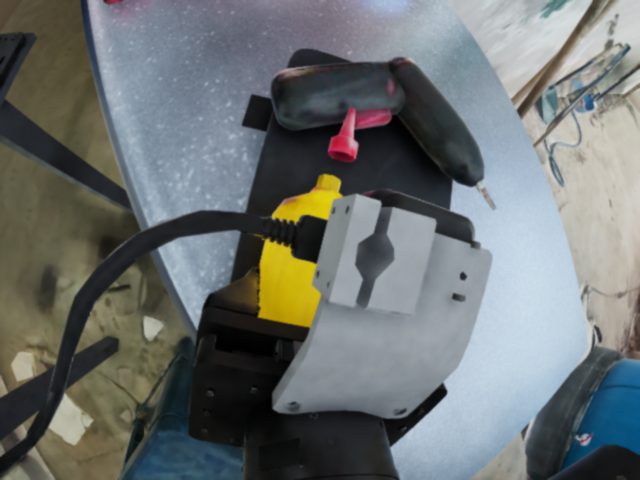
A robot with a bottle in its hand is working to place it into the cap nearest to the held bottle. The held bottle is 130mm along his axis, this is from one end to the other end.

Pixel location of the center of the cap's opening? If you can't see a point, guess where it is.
(341, 156)
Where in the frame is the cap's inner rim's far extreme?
(340, 160)
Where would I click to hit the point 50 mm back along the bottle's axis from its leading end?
(311, 251)
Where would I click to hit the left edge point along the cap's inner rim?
(329, 153)
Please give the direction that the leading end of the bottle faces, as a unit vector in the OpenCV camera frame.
[0.24, -0.95, 0.20]
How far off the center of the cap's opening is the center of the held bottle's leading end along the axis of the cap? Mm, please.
19.3 mm
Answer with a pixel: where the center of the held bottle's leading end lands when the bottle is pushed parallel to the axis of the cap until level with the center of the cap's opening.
(337, 153)
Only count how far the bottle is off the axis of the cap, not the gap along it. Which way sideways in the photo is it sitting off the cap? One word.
left
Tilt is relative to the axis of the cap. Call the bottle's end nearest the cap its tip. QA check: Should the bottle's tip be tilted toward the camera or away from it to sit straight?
The tip should be tilted 8° toward the camera.
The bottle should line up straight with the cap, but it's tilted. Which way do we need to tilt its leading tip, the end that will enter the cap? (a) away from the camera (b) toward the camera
b
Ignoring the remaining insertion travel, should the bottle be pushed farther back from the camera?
Yes.
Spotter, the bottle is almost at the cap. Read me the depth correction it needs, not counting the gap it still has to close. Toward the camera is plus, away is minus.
-4.1 mm
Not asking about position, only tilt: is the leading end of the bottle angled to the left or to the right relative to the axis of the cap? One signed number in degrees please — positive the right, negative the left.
-1
